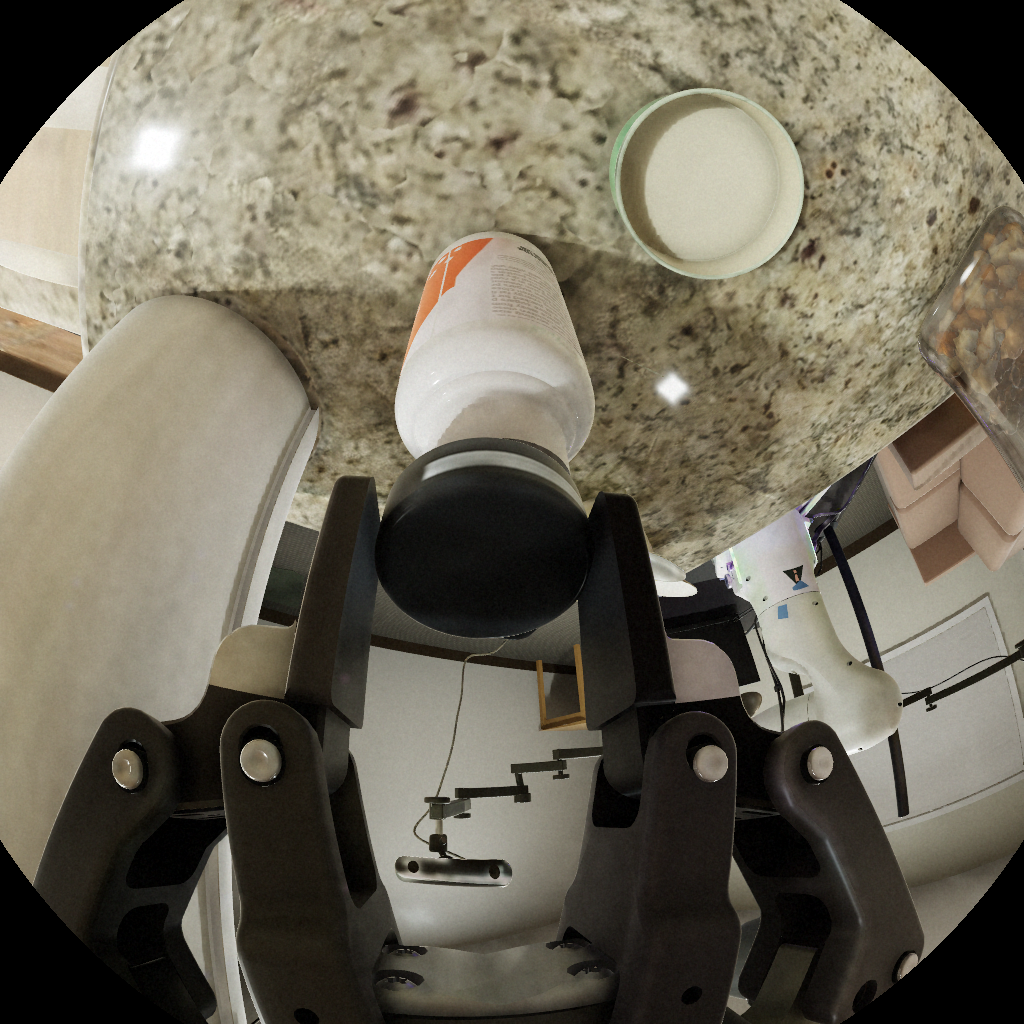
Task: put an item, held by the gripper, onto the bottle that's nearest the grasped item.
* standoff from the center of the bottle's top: 8.3 mm
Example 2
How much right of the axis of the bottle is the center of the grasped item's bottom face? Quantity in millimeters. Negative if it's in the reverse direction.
-3.0
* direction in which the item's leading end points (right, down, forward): [-0.07, -0.59, 0.80]
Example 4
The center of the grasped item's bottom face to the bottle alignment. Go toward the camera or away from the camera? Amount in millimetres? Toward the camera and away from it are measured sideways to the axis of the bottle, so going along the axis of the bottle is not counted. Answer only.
0.6 mm toward
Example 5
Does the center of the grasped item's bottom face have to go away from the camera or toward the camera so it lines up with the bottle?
toward
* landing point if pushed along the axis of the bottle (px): (483, 493)
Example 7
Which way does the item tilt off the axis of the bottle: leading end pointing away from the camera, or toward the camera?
away
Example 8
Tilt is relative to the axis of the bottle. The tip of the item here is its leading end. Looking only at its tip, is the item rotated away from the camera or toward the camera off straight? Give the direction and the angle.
Away from the camera, 18°
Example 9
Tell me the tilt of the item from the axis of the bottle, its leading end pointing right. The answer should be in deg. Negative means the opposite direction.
-1
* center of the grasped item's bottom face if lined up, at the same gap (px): (499, 524)
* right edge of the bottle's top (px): (571, 489)
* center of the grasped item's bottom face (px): (484, 526)
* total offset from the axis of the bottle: 3.1 mm
